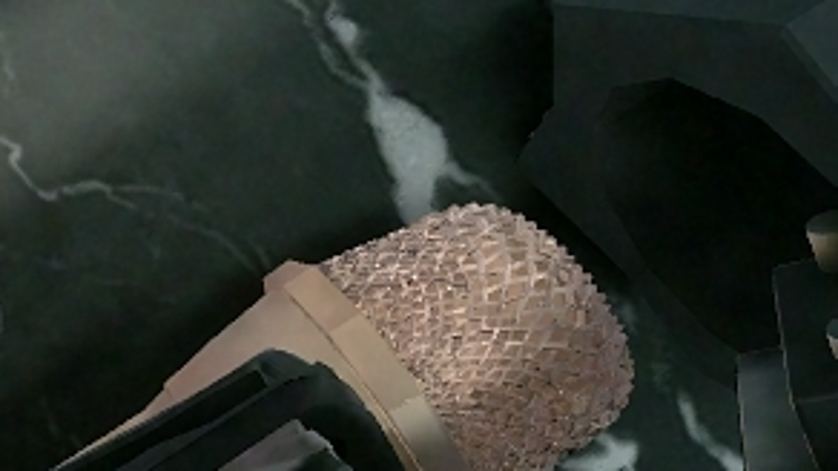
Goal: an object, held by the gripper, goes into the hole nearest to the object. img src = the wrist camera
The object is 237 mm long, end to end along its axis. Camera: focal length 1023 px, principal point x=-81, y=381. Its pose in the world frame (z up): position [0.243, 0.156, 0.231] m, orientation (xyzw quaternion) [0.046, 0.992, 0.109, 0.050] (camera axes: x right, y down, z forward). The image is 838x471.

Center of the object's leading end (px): x=564, y=290
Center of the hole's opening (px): x=731, y=240
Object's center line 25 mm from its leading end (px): x=413, y=379
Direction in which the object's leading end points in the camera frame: [0.82, -0.54, -0.19]
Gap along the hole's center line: 17 mm
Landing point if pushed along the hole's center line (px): x=676, y=224
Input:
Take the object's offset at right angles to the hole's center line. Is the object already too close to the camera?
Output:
No
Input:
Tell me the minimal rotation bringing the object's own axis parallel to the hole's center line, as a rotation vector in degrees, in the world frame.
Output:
[0, 0, 0]
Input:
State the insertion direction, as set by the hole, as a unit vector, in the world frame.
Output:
[-0.88, -0.48, 0.00]
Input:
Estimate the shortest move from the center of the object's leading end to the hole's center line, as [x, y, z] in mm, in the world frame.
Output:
[-0.8, 1.5, 10.7]
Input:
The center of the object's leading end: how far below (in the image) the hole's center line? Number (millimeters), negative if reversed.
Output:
-6
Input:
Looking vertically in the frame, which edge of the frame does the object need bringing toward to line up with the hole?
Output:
The bottom edge
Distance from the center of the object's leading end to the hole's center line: 11 mm
